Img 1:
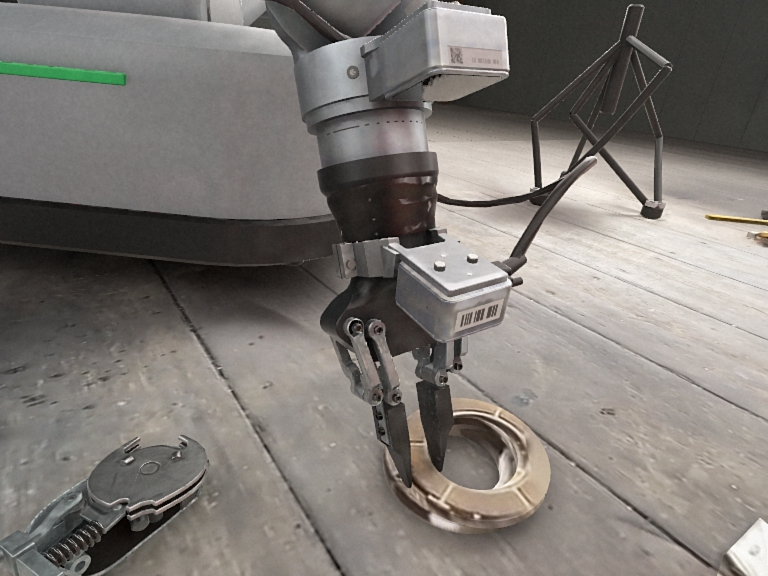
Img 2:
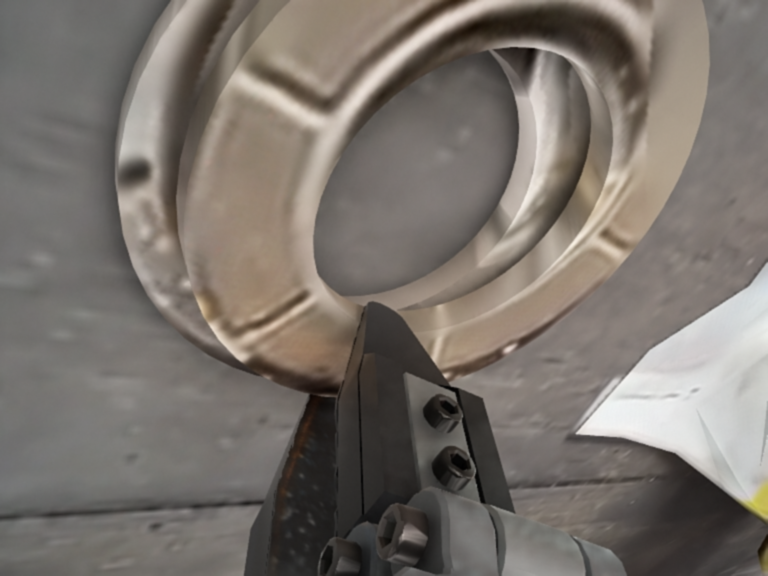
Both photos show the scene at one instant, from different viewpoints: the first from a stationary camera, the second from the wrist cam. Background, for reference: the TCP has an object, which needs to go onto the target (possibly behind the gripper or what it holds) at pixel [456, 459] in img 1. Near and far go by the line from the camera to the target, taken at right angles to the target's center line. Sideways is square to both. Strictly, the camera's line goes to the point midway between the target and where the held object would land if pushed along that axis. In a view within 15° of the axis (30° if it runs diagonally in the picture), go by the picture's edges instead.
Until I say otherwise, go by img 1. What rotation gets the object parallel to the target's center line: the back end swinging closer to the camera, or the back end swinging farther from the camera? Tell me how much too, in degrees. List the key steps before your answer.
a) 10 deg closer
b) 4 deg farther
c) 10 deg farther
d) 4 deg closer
Leading end at (470, 457)
10 mm back along its center line: (472, 447)
If it were straight, that would be at (473, 446)
The difference has a component of 0.7 px closer to the camera
At about 1.04 px/mm, that's 0.7 / 1.04 = 0.7 mm
Its back end leans asin(0.7 / 10) = 4° that way, so its leading end points farther from the camera
So: b
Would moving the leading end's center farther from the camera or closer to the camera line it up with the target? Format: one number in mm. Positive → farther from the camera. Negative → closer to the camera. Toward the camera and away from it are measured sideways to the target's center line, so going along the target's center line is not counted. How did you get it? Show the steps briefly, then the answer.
Img 1: leading end at (470, 457), target at (456, 459)
Img 2: leading end at (454, 192), target at (401, 193)
Let g be the gap along the axis, d the offset away from img 1's camera, and s the offset to the right in img 1
s ≈ 8.7 mm
In img 1 it looks 3.7 mm out along the axis: 0.71 g + 0.7 d - 0.01 s = 3.7
In img 2 it looks 6.5 mm out along the axis: 0.63 g - 0.7 d + 0.34 s = 6.5
Solving: g = 5.5 mm, d = -0.1 mm
So: 0.1
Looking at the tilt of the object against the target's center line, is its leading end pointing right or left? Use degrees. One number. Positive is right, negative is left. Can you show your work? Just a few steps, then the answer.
Leading end at (470, 457)
10 mm back along its center line: (472, 447)
If it were straight, that would be at (473, 446)
The difference has a component of 0.1 px left
At about 1.52 px/mm, that's 0.1 / 1.52 = 0.1 mm
Its back end leans asin(0.1 / 10) = 1° that way, so its leading end points right
So: 1
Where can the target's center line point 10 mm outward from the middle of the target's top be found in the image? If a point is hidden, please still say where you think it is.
(459, 448)
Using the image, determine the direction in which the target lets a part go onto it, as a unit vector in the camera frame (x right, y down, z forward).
[-0.08, 0.90, 0.43]
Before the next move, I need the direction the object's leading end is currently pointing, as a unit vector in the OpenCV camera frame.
[-0.05, 0.87, 0.49]
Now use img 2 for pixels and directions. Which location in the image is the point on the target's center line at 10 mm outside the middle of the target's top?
(423, 219)
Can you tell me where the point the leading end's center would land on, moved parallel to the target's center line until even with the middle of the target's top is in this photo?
(441, 179)
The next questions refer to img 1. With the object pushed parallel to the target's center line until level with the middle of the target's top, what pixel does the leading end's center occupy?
(469, 463)
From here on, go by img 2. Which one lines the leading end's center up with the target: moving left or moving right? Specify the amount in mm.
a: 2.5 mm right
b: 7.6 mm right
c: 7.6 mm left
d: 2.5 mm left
c
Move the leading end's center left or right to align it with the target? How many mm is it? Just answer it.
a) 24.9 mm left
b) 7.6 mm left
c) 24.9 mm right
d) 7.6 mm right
b
